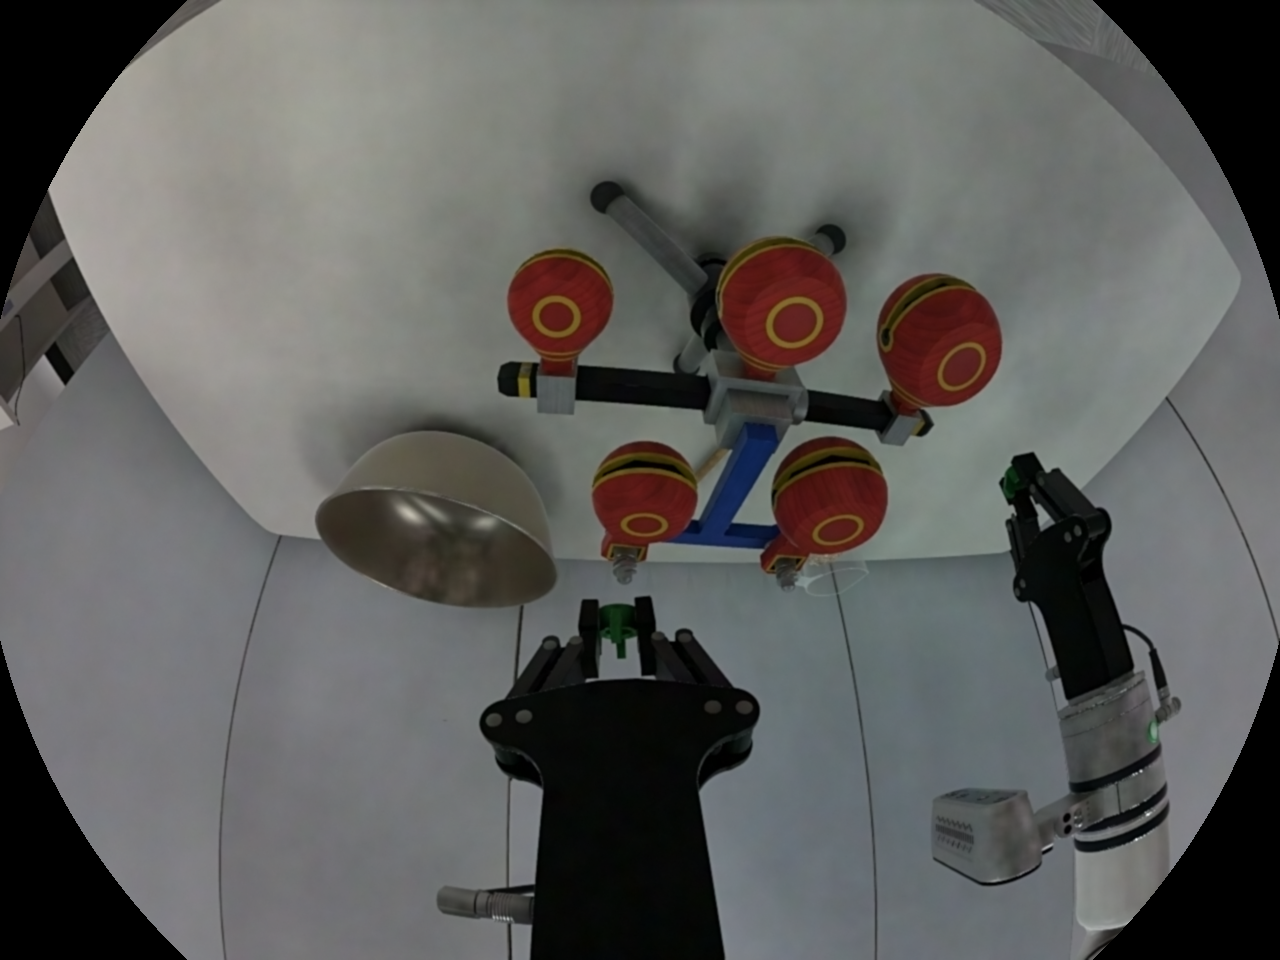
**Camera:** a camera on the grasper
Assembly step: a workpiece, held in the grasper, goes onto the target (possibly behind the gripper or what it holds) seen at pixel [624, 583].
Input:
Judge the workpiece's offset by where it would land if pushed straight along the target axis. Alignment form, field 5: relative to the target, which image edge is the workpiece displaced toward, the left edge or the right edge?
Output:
Left edge

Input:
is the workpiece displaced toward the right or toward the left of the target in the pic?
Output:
toward the left
